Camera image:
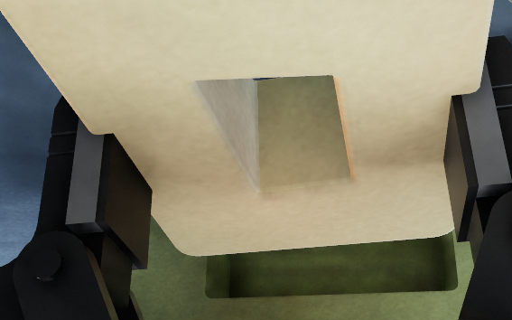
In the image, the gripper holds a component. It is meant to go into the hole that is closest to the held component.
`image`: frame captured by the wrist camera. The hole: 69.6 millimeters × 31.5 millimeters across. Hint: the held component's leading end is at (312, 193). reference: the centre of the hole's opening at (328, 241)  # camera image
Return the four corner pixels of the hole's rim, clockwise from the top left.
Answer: (210, 197), (447, 185), (459, 290), (204, 298)
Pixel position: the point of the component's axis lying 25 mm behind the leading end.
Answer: (304, 144)
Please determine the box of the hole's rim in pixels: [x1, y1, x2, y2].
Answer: [204, 185, 459, 298]
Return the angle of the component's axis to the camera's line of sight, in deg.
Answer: 27 degrees
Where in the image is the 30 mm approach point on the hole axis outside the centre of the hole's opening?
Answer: (319, 194)
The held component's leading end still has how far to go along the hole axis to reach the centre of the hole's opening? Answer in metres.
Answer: 0.025 m
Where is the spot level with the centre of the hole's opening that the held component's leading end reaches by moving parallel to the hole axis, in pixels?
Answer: (320, 232)
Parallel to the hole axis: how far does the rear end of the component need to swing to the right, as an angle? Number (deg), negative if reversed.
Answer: -1
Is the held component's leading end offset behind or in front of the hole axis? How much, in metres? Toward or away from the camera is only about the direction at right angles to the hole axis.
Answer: Behind, 0.003 m
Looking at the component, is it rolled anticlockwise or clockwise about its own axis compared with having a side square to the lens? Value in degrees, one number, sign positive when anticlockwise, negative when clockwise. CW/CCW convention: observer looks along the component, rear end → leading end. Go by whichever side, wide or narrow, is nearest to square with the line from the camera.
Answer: -5
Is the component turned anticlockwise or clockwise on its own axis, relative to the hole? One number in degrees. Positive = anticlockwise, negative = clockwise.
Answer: 3
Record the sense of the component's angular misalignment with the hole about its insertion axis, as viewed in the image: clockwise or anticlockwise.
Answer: anticlockwise
